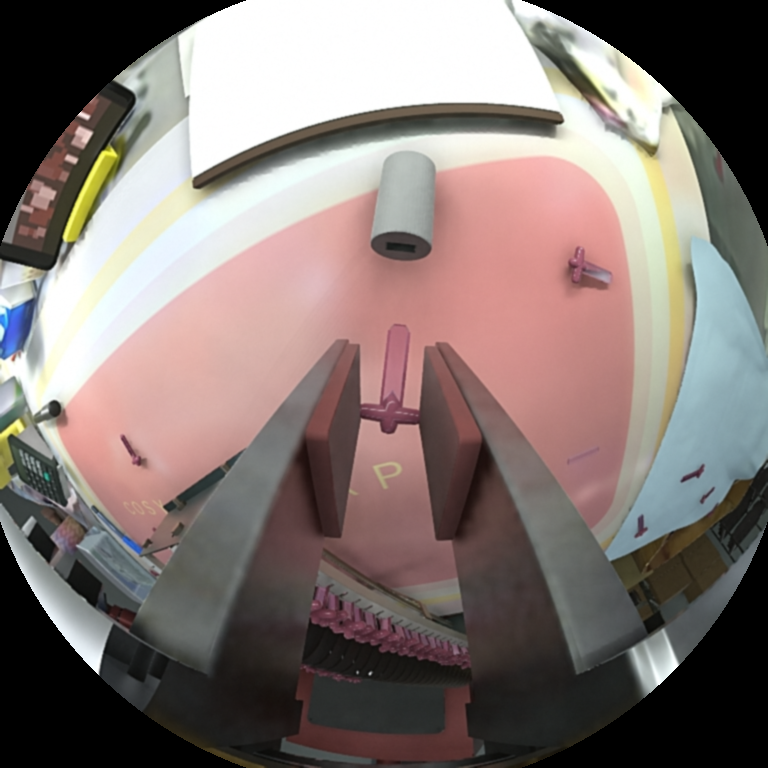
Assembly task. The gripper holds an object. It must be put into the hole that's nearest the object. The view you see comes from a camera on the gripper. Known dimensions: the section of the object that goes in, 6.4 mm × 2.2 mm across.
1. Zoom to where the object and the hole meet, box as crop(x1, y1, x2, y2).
crop(260, 200, 530, 470)
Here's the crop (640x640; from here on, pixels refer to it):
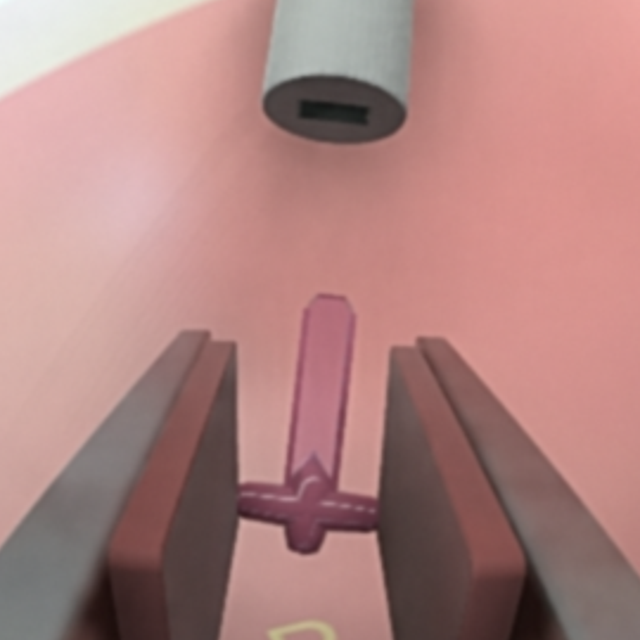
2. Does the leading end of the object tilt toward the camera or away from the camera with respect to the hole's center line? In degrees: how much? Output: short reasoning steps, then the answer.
If it were straight, the object would be seen about 76° from end-on
It's seen about 77° from end-on
Its back end leans 77 - 76 = 1° away from the camera, so its leading end points toward the camera
So: Toward, 1 degree
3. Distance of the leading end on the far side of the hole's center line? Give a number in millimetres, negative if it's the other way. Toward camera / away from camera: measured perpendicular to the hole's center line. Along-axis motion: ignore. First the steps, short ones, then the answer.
Leading end at (331, 296), hole at (333, 112)
Gap along the axis ≈ 27.8 mm
Pushed straight in, it lands at (351, 98)
Its miss has a component of 15.7 px toward the camera
Scale that way ≈ 3.56 px/mm
Offset = 15.7 / 3.56 = 4.4 mm
So: -4.4
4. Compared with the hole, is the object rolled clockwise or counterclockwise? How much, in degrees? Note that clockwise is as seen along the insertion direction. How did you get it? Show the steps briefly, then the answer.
Across its leading end, its midline runs from (308, 294) to (354, 299)
Matched to the hole, that would run from (308, 294) to (354, 299)
So it's rolled about 0°
So: 0 degrees
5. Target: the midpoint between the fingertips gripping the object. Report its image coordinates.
(310, 438)
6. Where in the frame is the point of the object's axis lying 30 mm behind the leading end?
(303, 544)
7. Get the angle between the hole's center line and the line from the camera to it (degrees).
61 degrees
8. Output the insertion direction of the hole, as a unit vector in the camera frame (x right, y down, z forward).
[0.11, -0.99, 0.02]
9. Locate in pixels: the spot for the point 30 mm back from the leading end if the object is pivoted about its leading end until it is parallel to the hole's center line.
(304, 545)
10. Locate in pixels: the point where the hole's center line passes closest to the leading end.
(312, 302)
